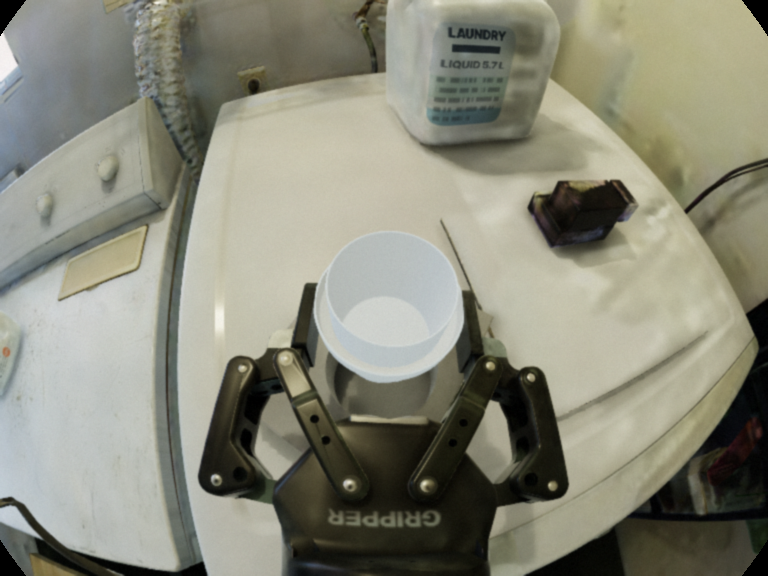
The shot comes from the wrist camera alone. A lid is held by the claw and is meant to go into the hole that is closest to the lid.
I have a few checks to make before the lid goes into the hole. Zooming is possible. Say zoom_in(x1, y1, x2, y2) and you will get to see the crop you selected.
zoom_in(230, 200, 530, 500)
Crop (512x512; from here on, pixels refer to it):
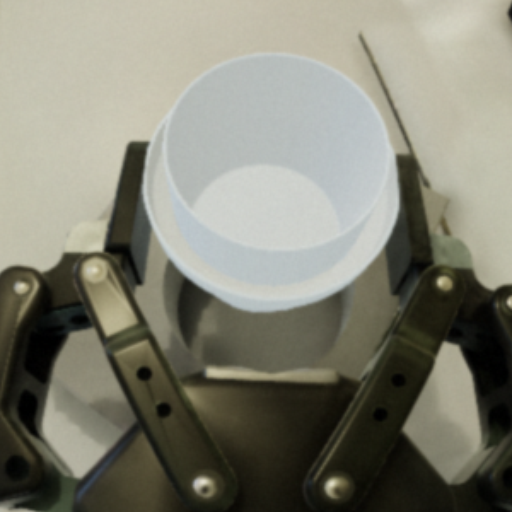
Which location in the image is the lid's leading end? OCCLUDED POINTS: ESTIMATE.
(263, 234)
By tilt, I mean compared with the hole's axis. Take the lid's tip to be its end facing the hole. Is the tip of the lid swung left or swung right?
It's swung left.
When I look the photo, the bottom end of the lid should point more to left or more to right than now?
right
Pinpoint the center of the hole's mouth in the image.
(258, 284)
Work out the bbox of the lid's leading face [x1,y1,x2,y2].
[182, 163, 343, 312]
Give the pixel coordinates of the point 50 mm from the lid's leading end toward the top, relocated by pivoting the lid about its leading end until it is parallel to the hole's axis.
(261, 166)
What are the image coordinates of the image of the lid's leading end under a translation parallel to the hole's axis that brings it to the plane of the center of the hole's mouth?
(263, 237)
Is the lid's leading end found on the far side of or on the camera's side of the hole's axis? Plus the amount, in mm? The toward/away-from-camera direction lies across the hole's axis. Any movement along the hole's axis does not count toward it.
far side, 17.9 mm
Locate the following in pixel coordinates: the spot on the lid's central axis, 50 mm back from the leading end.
(274, 168)
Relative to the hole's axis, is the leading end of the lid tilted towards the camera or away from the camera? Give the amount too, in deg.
away, 1 degree
